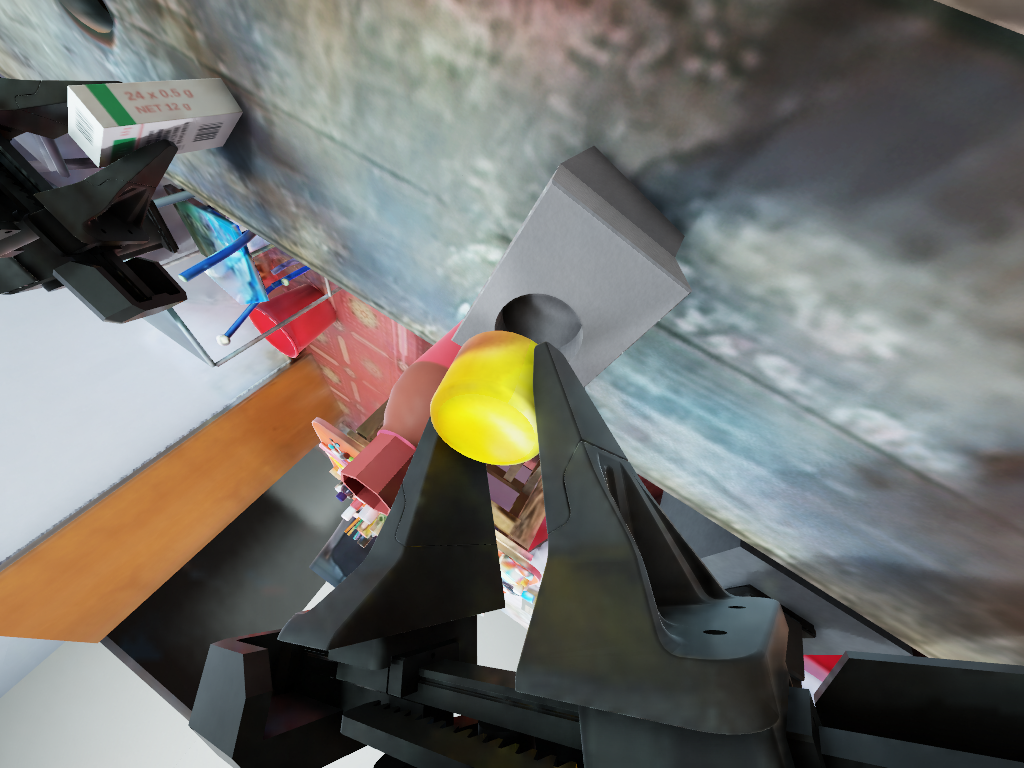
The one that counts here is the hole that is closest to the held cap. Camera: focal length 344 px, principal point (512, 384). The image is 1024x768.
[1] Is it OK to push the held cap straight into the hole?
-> Not yet. Tilt the held cap's back end 2° right and 3° to the near side, pivoting on its leading end. Shift the held cap 7.0 mm right and 1.0 mm to the far side. Then slide it straight in.
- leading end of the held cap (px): (507, 371)
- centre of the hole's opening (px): (537, 335)
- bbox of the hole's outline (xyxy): [494, 293, 582, 370]
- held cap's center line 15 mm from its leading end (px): (496, 402)
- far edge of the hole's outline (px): (527, 368)
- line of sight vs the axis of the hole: 32°
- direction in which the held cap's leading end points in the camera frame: [0.22, -0.66, 0.72]
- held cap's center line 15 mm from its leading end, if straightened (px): (498, 401)
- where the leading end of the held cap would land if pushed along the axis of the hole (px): (521, 328)
